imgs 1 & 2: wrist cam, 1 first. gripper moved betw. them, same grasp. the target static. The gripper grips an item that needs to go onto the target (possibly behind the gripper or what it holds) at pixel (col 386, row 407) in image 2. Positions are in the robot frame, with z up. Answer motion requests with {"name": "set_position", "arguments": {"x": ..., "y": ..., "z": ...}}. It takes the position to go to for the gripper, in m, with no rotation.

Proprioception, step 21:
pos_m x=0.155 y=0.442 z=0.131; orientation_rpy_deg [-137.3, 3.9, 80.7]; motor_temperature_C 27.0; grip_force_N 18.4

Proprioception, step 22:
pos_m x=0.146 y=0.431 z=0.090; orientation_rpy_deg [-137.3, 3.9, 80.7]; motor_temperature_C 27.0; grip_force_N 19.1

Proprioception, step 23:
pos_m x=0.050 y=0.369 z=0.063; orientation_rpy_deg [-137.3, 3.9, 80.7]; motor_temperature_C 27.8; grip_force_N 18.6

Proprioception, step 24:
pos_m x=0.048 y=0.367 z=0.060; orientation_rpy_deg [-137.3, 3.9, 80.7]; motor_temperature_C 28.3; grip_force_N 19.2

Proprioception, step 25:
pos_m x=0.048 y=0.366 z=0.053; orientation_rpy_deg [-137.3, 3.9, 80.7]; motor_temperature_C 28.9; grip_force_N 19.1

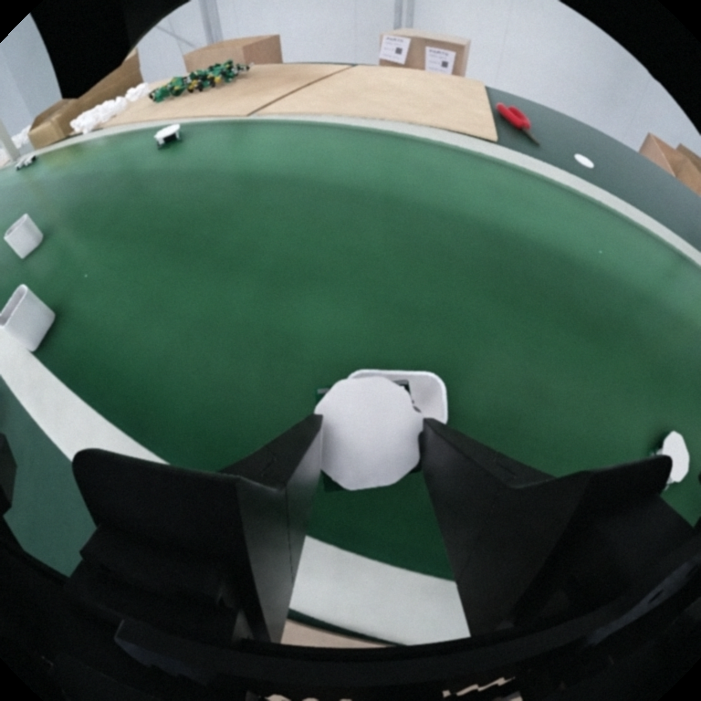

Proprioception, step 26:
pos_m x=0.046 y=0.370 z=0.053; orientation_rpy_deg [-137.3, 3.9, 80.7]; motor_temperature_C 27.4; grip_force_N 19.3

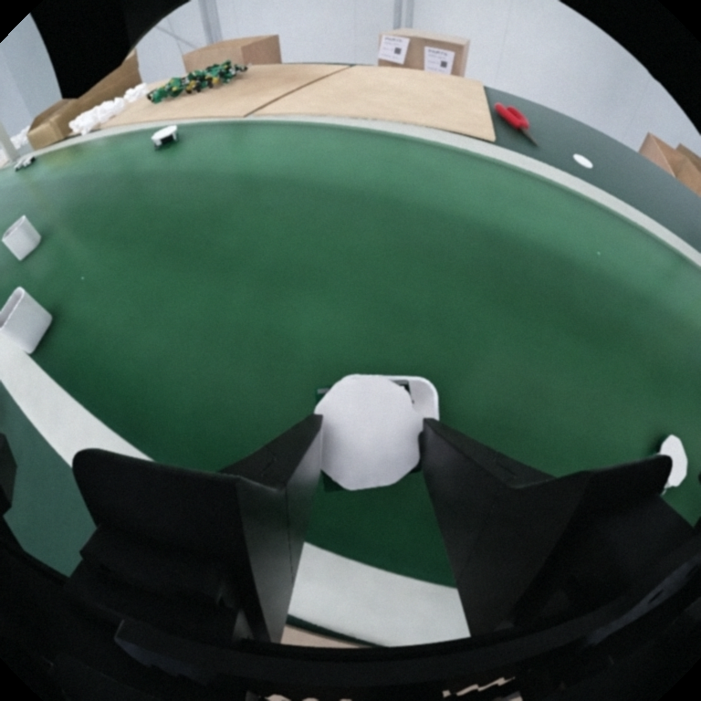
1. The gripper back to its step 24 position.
{"name": "set_position", "arguments": {"x": 0.048, "y": 0.367, "z": 0.060}}
